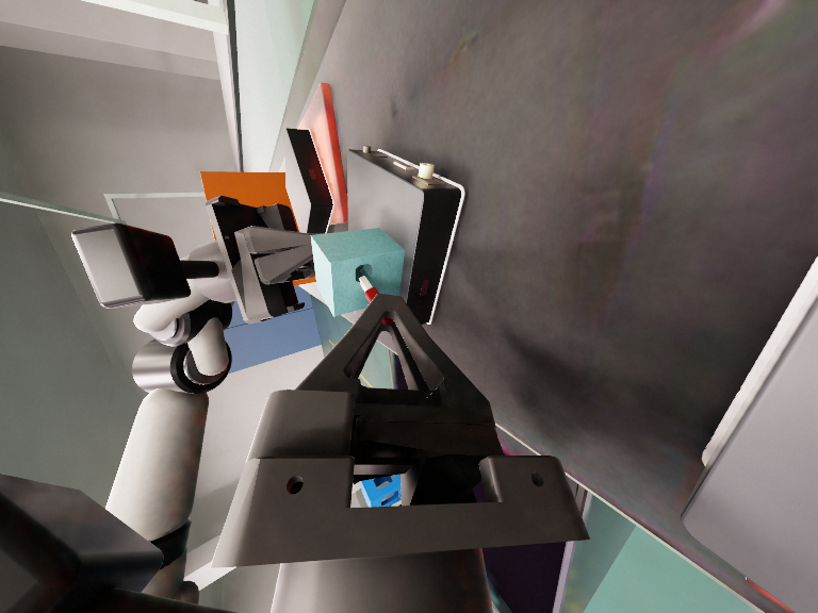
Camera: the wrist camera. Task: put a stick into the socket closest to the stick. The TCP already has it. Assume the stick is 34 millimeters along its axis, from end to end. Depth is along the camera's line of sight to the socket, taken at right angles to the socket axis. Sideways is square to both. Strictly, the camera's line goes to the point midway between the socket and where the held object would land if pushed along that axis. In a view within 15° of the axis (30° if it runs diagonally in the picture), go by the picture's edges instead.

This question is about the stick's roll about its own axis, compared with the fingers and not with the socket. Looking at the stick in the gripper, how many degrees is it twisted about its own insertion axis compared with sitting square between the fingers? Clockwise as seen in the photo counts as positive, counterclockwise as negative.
-14°
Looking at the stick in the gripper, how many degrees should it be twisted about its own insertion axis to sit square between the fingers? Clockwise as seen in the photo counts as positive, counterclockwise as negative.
14°
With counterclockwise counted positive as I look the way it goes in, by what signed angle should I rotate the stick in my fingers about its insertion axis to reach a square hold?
-14°
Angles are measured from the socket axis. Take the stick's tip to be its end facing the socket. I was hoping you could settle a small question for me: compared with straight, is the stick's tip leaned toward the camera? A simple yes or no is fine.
Yes
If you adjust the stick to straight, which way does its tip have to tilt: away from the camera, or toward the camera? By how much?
Away from the camera, 9 degrees
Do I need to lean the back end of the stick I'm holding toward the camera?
Yes.
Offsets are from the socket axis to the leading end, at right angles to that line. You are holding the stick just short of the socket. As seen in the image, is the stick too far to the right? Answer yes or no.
No
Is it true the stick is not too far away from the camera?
No
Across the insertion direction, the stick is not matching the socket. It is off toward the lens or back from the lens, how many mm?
Back from the lens, 2.9 mm.
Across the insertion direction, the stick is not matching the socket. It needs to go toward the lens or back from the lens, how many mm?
Toward the lens, 2.9 mm.
